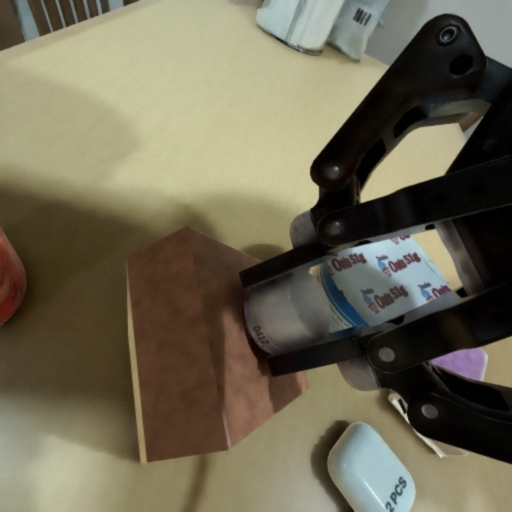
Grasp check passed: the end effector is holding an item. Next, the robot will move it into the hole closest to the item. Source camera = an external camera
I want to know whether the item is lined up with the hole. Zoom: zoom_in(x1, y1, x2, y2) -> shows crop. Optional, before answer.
zoom_in(200, 250, 340, 390)
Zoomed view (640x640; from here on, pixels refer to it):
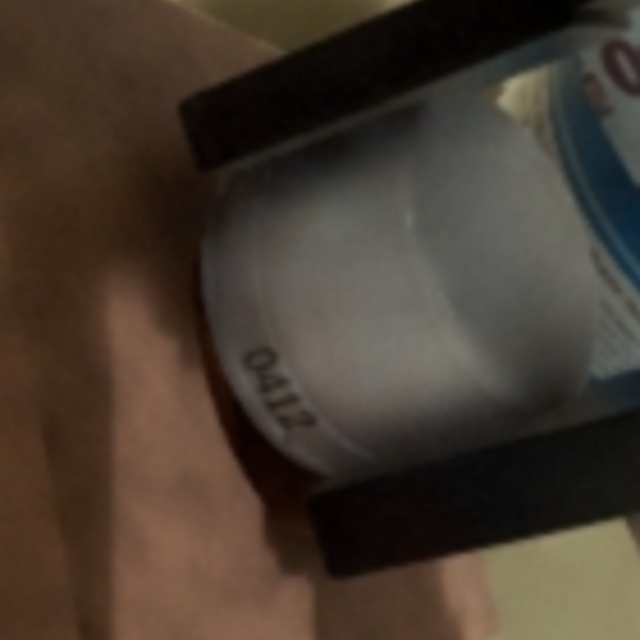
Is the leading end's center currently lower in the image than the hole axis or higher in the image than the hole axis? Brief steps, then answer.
Leading end at (316, 306), hole at (278, 362)
Gap along the axis ≈ 5.6 mm
Pushed straight in, it lands at (266, 322)
Its miss has a component of 41.4 px toward the top of the picture
Scale that way ≈ 10.25 px/mm
Offset = 41.4 / 10.25 = 4.0 mm
Answer: higher
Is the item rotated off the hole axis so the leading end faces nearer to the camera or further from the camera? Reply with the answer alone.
further
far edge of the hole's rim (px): (334, 342)
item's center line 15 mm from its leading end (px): (438, 267)
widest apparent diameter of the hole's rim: 344 px
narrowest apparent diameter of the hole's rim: 133 px
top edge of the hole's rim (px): (231, 203)
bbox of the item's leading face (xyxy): [199, 150, 417, 477]
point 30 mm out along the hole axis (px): (564, 274)
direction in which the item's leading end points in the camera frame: [-0.72, 0.37, 0.58]
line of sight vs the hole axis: 67 degrees
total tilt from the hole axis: 17 degrees
